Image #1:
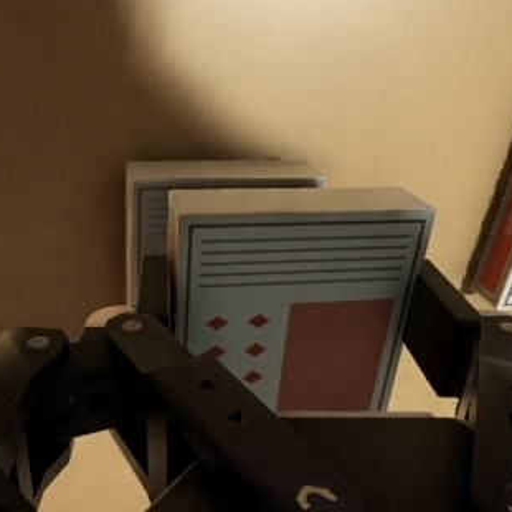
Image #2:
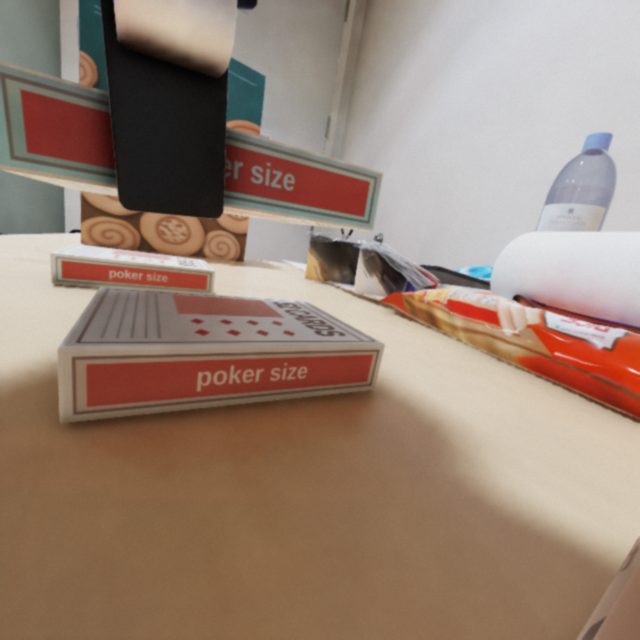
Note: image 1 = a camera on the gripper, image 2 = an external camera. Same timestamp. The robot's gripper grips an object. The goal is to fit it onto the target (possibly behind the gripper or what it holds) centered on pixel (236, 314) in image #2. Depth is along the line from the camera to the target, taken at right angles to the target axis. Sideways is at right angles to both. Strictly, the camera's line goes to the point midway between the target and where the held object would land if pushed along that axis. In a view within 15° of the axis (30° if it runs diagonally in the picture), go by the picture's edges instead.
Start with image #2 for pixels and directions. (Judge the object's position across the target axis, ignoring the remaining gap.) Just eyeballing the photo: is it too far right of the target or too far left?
It's too far left.
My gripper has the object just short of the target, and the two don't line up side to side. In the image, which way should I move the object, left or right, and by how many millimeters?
Right, 11.0 mm
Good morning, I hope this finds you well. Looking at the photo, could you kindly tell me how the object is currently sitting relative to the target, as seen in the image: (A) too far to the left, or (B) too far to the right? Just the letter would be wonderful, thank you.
A
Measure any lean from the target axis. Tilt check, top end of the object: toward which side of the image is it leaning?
Left
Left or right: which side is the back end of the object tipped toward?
Left
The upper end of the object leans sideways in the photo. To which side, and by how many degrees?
Left, 2°
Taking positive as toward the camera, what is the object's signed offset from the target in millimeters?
-5.1 mm
